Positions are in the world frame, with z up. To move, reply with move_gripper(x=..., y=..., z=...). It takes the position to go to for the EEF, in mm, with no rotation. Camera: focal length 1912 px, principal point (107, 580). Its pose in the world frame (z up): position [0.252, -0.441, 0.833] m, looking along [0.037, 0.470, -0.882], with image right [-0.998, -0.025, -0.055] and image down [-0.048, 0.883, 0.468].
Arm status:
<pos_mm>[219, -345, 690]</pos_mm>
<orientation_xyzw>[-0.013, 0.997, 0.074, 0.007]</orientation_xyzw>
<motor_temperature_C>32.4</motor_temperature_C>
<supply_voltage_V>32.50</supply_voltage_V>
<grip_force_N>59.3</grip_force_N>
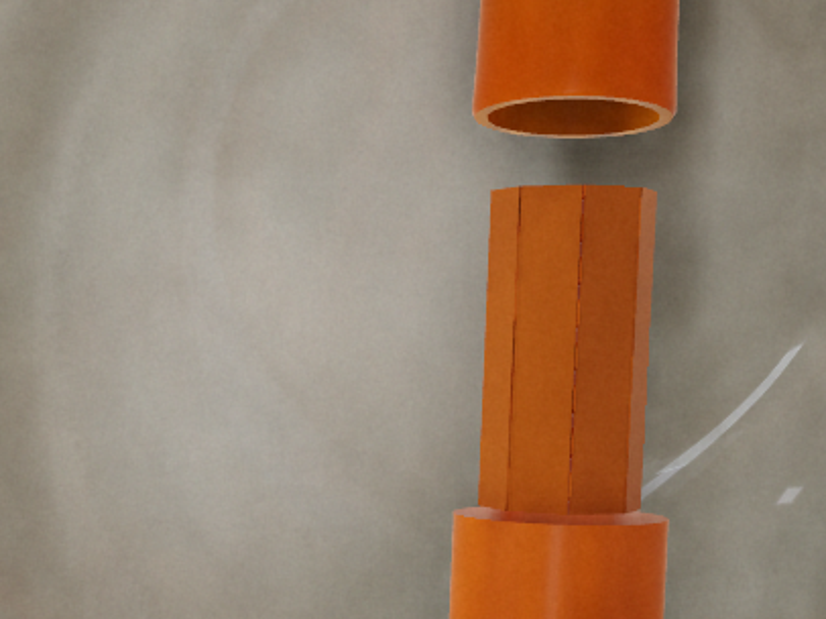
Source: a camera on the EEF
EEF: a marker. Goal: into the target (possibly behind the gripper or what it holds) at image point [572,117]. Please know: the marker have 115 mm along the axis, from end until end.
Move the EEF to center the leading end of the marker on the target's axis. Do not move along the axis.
move_gripper(x=217, y=-340, z=680)
